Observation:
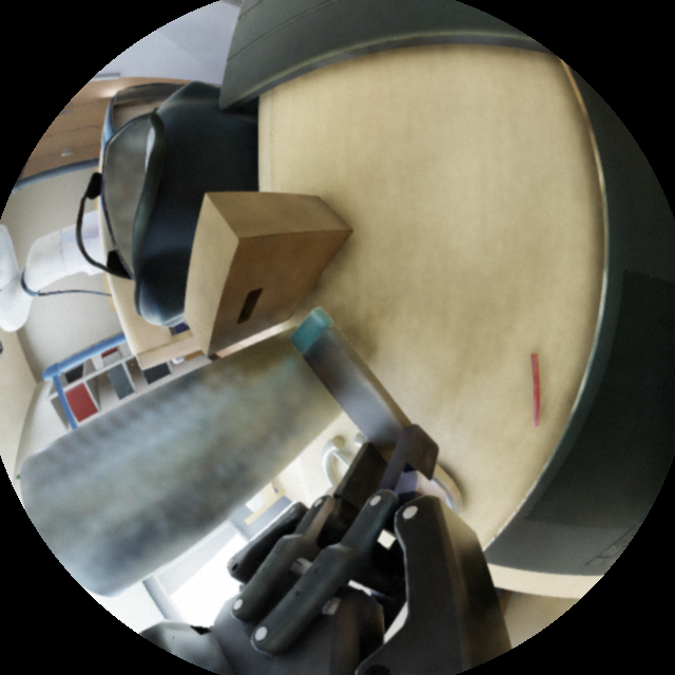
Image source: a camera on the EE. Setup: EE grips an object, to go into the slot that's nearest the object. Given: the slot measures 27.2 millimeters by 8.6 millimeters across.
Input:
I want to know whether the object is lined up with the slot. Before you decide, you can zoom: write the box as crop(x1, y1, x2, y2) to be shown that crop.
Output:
crop(180, 210, 430, 460)
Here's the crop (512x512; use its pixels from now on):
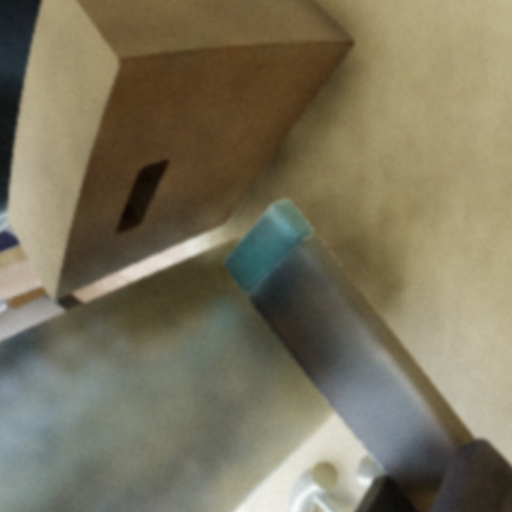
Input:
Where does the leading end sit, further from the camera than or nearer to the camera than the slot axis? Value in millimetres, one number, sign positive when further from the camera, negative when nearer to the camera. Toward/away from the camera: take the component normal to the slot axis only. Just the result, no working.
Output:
4.3
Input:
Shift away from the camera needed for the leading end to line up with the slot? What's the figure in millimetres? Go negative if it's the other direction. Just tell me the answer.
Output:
-4.3
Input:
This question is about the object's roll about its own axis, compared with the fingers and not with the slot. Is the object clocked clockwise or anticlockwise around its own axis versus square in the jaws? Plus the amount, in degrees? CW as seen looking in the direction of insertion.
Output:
clockwise, 2°
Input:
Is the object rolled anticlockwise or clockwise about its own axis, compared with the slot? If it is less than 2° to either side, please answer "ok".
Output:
clockwise
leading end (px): (252,230)
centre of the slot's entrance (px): (140,199)
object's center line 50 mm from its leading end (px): (380,395)
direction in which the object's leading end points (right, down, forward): [-0.61, -0.78, 0.11]
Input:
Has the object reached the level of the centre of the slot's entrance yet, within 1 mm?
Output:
no
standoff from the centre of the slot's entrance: 22.5 mm
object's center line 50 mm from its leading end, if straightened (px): (381,395)
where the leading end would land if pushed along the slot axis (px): (201,163)
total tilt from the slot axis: 1°
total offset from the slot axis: 18.2 mm
